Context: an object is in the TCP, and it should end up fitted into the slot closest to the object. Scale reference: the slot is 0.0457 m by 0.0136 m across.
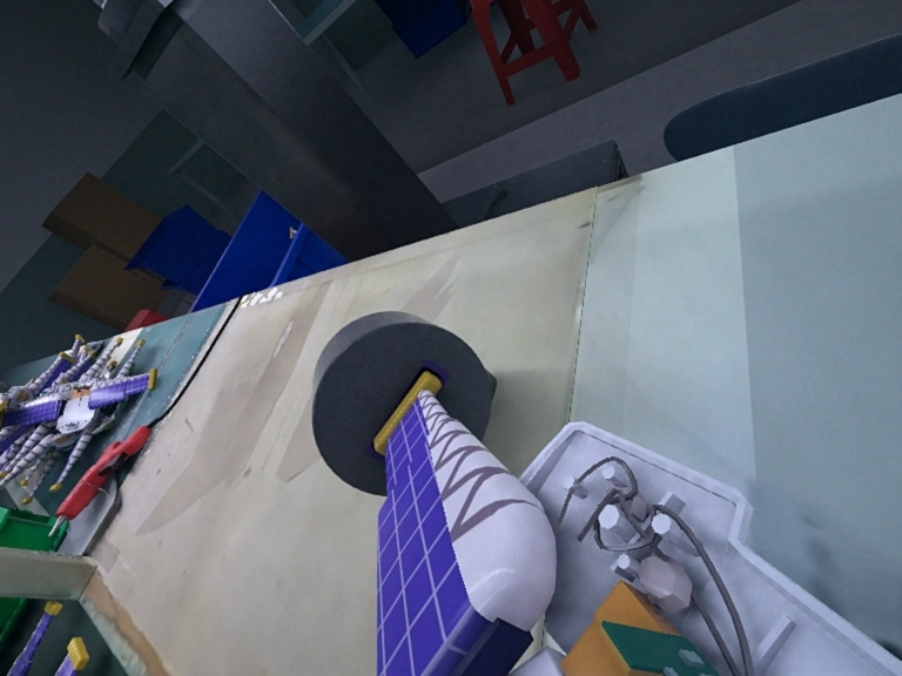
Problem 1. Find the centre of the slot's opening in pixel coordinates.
[408, 412]

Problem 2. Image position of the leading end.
[405, 409]

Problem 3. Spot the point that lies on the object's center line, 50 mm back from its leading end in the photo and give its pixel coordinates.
[423, 462]

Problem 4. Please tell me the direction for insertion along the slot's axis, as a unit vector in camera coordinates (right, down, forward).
[-0.32, -0.17, 0.93]

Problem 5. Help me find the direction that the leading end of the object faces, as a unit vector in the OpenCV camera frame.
[-0.22, -0.19, 0.96]

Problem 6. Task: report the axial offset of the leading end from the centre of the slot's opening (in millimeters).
4 mm

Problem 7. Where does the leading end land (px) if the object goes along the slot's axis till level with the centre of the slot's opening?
[404, 406]

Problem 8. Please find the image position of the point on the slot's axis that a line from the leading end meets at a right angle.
[410, 415]

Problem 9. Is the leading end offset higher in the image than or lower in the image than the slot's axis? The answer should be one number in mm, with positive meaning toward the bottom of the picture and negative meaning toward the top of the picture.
-3

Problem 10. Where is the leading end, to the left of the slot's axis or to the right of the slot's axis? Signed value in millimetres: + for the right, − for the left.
-2

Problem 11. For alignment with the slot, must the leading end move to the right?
yes

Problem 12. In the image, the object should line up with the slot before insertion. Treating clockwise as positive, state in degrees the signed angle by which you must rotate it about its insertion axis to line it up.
-2°

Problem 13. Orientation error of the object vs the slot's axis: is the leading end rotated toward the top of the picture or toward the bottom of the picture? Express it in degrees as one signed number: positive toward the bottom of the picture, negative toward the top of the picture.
-1

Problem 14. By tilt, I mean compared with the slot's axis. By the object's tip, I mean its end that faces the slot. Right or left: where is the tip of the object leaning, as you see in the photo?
right

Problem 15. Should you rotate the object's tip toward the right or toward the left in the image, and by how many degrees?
Toward the left, 6°
